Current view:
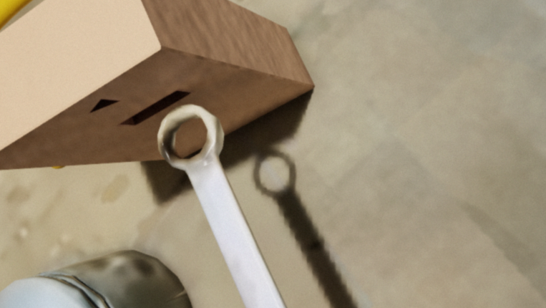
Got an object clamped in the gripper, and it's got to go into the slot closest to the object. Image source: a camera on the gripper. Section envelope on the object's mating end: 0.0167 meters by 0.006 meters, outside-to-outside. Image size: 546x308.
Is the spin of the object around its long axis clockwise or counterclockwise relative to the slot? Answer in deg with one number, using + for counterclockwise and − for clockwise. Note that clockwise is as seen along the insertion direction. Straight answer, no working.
-7

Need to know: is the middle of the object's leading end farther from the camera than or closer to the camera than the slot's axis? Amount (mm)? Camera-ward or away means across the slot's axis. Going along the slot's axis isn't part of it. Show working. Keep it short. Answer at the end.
Leading end at [178, 110], slot at [155, 108]
Gap along the axis ≈ 3.6 mm
Pushed straight in, it lands at [173, 98]
Its miss has a component of 2.1 px closer to the camera
Scale that way ≈ 1.0 px/mm
Offset = 2.1 / 1.0 = 2.1 mm
So: 2.1 mm closer

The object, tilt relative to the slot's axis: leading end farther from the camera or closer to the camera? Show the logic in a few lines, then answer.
If it were straight, the object would be seen about 76° from end-on
It's seen about 67° from end-on
Its back end leans 76 - 67 = 9° closer to the camera, so its leading end points farther from the camera
So: farther

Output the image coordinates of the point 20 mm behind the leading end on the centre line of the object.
[209, 178]

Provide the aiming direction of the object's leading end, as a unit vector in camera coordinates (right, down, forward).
[-0.39, -0.84, 0.38]

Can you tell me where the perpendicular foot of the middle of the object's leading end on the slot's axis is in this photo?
[160, 120]

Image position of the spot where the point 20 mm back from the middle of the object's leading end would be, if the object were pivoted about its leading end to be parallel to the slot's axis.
[209, 181]
